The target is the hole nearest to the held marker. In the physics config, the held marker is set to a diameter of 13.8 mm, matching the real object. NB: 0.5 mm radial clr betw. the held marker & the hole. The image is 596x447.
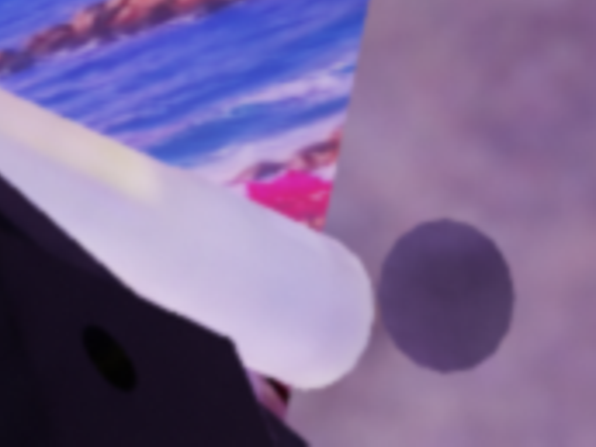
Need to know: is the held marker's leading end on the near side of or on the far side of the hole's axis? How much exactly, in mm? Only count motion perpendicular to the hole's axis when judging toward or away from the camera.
Near side, 2 mm
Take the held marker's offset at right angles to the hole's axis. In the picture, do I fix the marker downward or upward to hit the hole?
Fix it upward in the picture.
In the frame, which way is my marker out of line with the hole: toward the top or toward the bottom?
bottom
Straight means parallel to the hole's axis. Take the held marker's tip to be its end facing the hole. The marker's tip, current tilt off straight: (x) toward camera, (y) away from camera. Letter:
x
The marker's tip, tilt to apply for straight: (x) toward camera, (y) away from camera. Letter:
y
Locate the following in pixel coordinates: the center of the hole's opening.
[444, 294]
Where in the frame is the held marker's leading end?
[319, 315]
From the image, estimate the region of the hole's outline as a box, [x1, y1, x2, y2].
[378, 220, 513, 372]
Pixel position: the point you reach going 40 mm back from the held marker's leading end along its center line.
[27, 184]
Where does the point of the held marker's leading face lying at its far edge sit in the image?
[263, 292]
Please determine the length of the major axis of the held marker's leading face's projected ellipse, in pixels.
152 px
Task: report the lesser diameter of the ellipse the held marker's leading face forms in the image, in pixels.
120 px
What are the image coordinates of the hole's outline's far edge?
[380, 269]
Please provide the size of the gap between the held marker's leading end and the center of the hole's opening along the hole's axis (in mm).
22 mm
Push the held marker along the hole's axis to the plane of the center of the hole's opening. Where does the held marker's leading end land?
[440, 363]
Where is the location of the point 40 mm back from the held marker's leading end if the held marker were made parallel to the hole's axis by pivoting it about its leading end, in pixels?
[63, 216]
